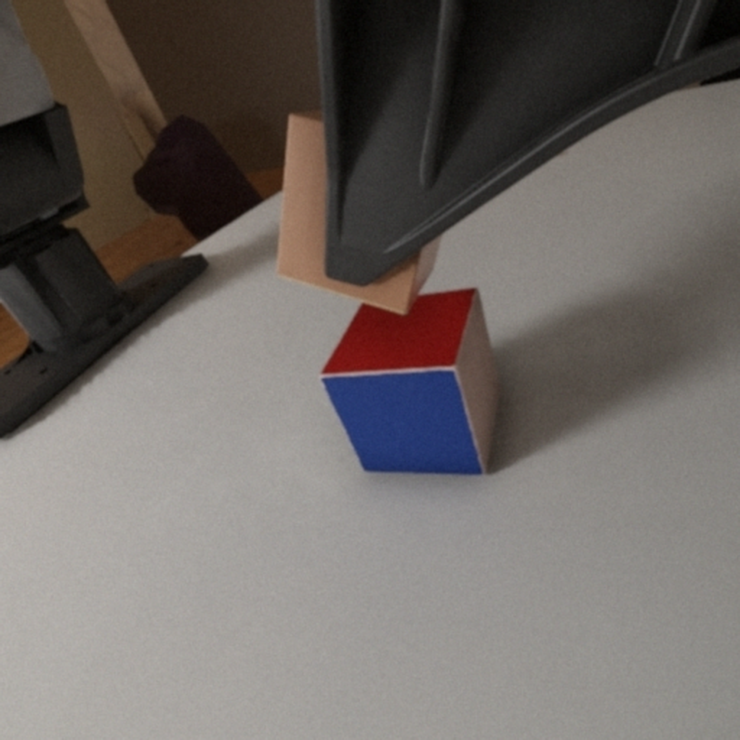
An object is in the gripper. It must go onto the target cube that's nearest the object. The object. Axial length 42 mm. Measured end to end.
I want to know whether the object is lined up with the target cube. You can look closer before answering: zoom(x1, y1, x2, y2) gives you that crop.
zoom(220, 120, 600, 500)
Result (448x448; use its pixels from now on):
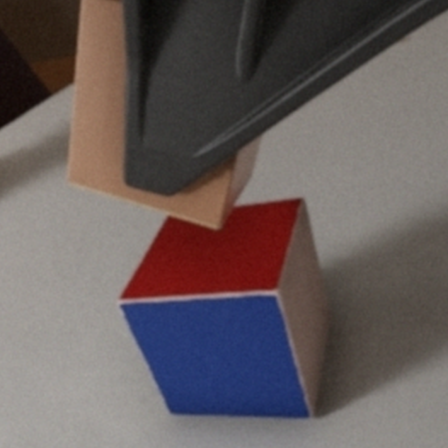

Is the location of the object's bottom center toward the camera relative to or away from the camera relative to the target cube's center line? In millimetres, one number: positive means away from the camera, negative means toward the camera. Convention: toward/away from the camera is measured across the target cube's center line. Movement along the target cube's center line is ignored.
16.1

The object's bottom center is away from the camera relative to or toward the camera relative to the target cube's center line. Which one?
away

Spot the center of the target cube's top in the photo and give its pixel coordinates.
(213, 246)

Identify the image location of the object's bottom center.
(167, 183)

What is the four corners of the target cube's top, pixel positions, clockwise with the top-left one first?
(166, 213), (305, 195), (279, 291), (114, 302)

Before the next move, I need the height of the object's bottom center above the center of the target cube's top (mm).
13.3

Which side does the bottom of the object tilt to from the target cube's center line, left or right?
left

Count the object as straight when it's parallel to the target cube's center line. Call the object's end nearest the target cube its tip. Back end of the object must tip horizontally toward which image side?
Left

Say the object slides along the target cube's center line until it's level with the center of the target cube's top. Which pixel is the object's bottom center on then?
(182, 226)

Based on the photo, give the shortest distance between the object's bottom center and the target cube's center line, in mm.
17.2

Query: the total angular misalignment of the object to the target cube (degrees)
28
